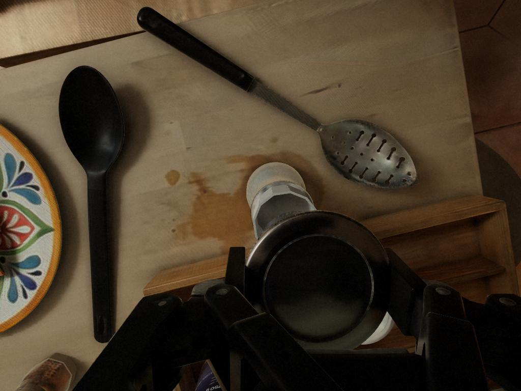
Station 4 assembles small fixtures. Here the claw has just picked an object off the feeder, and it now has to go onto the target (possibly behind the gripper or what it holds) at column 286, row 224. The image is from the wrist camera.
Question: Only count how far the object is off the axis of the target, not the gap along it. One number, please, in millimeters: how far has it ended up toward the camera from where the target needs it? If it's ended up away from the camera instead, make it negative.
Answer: -15 mm

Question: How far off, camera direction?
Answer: 15 mm too far from the camera.

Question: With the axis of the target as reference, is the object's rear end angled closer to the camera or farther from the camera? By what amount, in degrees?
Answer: Closer, 1.7 deg

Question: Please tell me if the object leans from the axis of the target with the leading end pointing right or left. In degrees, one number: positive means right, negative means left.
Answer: -3.4

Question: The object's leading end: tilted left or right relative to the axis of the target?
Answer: Left

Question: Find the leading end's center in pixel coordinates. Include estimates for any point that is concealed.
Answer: [296, 250]

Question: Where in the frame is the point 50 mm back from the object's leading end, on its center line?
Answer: [312, 279]

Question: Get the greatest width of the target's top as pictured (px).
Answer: 67 px

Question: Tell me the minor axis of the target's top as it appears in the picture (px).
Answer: 65 px

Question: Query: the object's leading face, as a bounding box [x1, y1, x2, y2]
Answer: [256, 210, 336, 289]

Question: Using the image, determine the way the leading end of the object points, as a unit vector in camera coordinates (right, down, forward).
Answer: [-0.04, -0.10, 0.99]

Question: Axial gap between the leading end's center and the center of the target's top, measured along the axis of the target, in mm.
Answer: Unclear when looking along the axis: roughly 2 to 25 mm. A side view would settle it.
